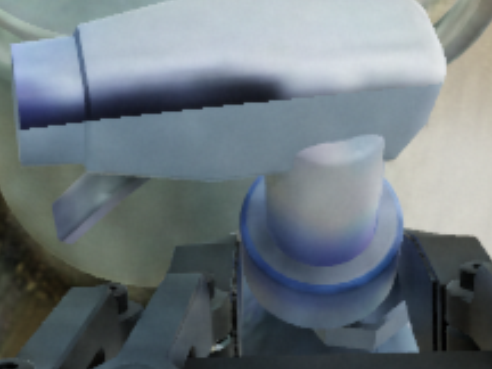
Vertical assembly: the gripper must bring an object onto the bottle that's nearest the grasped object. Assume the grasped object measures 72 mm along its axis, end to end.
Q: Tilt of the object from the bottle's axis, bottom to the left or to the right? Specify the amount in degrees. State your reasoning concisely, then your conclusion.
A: Bottom at [319, 256]
50 mm back along its center line: [327, 114]
If it were straight, that would be at [323, 136]
The difference has a component of 2.1 px to the right
At about 5.88 px/mm, that's 2.1 / 5.88 = 0.4 mm
Its upper end leans asin(0.4 / 50) = 0° that way
Answer: 0°
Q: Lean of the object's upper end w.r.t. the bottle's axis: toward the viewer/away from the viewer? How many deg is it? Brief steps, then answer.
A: If it were straight, the object would be seen about 23° from end-on
It's seen about 29° from end-on
Its upper end leans 29 - 23 = 6° away from the viewer, so its bottom points toward the viewer
Answer: Away, 6°
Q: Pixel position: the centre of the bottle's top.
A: [357, 270]
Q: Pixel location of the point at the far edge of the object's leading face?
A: [325, 189]
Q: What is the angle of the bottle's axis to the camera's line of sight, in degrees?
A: 23°
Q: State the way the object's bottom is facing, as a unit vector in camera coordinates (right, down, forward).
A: [-0.02, 0.63, 0.77]
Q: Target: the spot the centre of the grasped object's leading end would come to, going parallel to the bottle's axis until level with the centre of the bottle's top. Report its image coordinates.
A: [319, 268]
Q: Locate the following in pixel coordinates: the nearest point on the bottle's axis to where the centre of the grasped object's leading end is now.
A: [358, 258]
